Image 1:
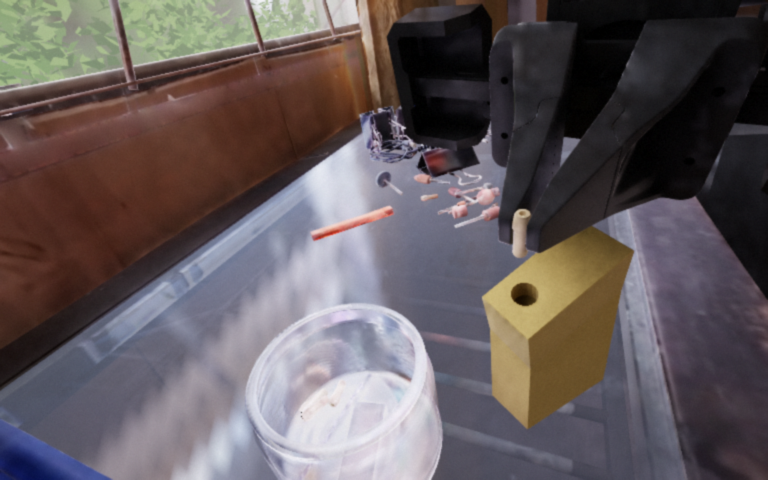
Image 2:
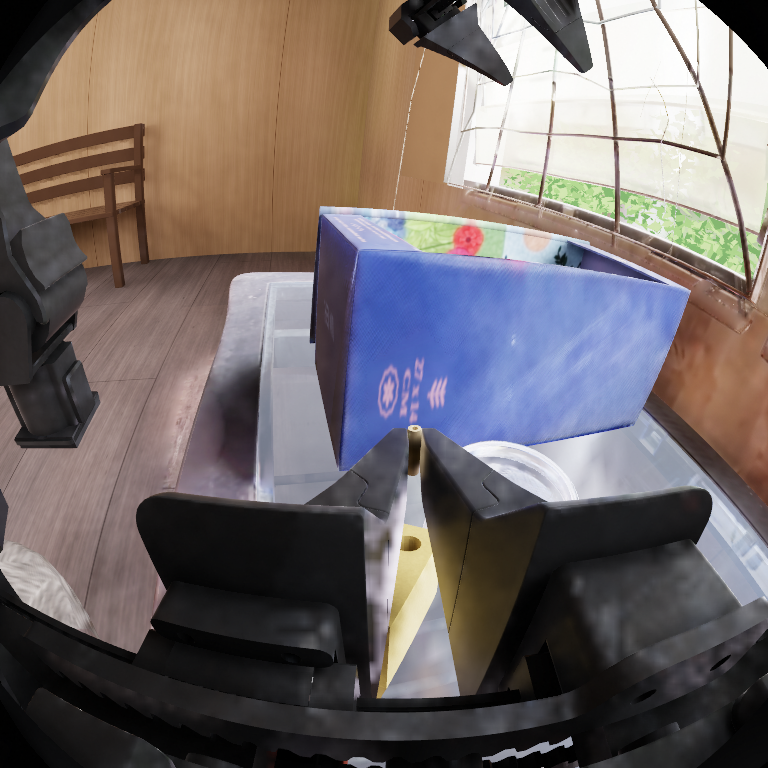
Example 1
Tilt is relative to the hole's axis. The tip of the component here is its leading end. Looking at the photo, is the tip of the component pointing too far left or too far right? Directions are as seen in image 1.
It's pointing too far left.
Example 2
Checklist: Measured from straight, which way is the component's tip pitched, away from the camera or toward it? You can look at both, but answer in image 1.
The tip is pitched 10° toward the camera.
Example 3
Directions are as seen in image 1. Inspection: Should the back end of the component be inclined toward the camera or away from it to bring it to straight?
The back end should be inclined 10° toward the camera.
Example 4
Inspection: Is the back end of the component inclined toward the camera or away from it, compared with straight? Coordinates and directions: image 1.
The back end is inclined 10° away from the camera.
